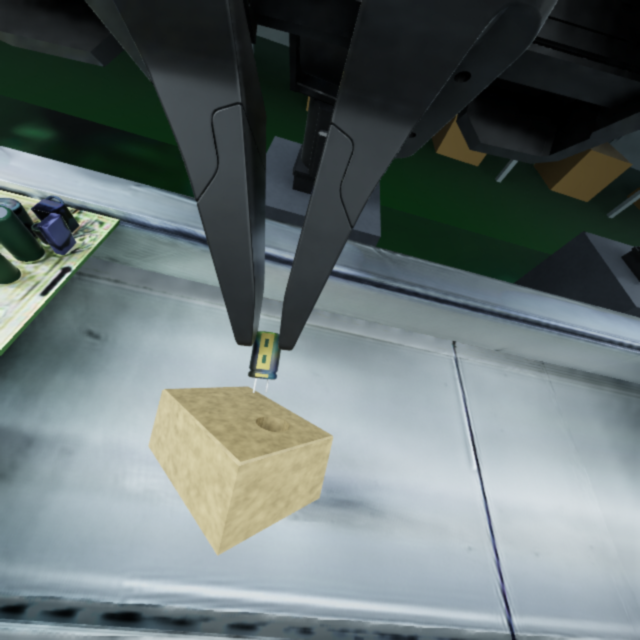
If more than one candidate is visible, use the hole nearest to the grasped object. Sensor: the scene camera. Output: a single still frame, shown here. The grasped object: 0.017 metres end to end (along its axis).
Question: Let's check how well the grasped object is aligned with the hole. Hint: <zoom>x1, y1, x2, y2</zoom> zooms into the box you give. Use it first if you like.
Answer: <zoom>190, 320, 340, 470</zoom>
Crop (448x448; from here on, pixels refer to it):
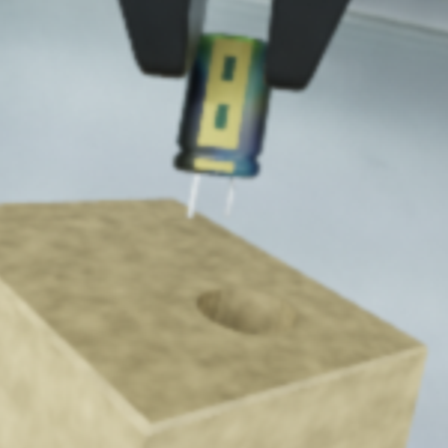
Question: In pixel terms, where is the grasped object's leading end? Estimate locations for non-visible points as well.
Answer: [208, 218]
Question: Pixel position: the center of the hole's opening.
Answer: [248, 310]
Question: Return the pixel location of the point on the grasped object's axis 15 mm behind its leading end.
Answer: [232, 63]
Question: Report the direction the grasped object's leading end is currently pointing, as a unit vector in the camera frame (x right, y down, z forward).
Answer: [-0.11, 0.97, -0.22]
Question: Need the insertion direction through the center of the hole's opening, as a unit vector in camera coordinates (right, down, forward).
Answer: [-0.23, 0.97, -0.03]
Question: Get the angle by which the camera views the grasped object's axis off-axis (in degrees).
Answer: 85°
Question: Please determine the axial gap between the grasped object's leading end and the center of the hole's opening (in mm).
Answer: 7.9 mm
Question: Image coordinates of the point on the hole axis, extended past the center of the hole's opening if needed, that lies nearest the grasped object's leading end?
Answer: [267, 229]
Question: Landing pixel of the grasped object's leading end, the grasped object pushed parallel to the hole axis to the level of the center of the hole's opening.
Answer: [189, 299]
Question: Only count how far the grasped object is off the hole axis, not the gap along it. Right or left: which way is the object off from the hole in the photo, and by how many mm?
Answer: Left, 5.7 mm
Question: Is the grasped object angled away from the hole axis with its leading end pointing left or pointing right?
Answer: right
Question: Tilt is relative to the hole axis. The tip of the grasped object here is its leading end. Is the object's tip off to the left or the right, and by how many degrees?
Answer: The right, 5°
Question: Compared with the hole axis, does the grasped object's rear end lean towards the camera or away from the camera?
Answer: away
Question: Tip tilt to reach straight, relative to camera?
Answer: 12° away from the camera.
